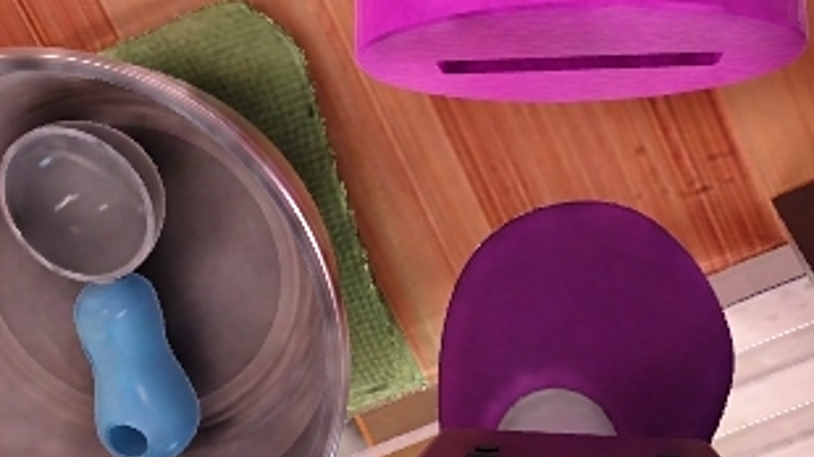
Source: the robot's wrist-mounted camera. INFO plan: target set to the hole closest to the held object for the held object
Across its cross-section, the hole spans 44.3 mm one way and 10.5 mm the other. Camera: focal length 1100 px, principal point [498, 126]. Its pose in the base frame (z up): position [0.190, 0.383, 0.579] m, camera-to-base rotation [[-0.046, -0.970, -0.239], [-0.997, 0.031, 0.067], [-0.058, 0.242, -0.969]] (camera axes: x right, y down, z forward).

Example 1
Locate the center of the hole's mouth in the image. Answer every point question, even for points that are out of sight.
[578, 63]
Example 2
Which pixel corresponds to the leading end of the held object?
[584, 201]
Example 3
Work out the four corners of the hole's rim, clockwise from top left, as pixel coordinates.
[435, 61], [725, 51], [716, 65], [443, 74]
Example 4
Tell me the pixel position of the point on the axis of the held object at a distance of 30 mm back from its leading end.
[584, 405]
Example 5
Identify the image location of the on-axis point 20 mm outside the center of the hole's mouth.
[582, 189]
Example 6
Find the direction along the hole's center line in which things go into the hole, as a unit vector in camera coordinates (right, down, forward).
[-0.02, -0.99, 0.15]
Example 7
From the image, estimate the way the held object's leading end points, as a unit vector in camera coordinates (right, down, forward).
[0.01, -0.99, 0.14]
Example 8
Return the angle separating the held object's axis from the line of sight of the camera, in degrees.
86 degrees
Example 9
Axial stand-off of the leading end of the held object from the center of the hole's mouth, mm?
22.2 mm
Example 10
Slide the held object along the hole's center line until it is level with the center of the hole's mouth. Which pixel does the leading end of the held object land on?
[579, 57]
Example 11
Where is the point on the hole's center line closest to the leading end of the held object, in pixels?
[583, 203]
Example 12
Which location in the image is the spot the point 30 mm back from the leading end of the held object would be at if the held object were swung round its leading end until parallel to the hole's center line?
[590, 405]
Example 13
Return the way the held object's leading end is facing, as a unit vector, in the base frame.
[0.93, -0.03, -0.38]
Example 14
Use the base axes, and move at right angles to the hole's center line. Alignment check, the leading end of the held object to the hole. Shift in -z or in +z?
-z
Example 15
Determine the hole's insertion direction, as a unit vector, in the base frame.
[0.92, 0.00, -0.39]
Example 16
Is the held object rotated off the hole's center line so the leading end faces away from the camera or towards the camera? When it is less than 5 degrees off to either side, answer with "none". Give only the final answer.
none
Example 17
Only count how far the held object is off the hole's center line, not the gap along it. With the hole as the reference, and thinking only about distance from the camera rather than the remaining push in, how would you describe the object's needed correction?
Further from the camera
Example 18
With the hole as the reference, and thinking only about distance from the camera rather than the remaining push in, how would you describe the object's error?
Closer to the camera than the target
